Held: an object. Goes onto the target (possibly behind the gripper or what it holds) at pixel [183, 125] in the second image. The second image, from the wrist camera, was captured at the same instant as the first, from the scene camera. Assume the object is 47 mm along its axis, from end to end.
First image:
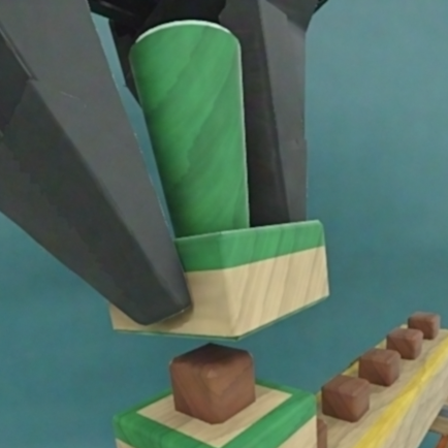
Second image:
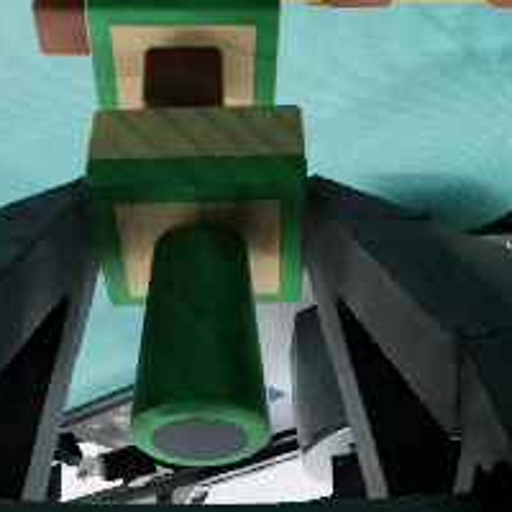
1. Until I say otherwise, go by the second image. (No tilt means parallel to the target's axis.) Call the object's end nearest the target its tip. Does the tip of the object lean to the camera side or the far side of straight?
It leans to the far side, by 5°.
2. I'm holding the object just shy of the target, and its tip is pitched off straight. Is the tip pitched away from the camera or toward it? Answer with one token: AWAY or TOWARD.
AWAY
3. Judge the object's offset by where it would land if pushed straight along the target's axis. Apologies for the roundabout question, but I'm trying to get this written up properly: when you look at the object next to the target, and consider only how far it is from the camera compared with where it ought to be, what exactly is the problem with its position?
It's too far from the camera
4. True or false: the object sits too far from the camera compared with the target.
True
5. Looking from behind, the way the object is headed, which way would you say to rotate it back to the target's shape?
Clockwise.
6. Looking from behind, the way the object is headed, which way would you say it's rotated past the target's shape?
Counterclockwise.
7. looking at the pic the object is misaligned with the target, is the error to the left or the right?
to the right
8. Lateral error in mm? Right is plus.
3 mm
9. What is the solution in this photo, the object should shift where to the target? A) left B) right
A
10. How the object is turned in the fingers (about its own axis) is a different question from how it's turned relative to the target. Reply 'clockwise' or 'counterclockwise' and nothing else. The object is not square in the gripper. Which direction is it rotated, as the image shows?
counterclockwise
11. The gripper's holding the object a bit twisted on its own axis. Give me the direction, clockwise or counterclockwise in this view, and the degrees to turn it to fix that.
Clockwise, 2°
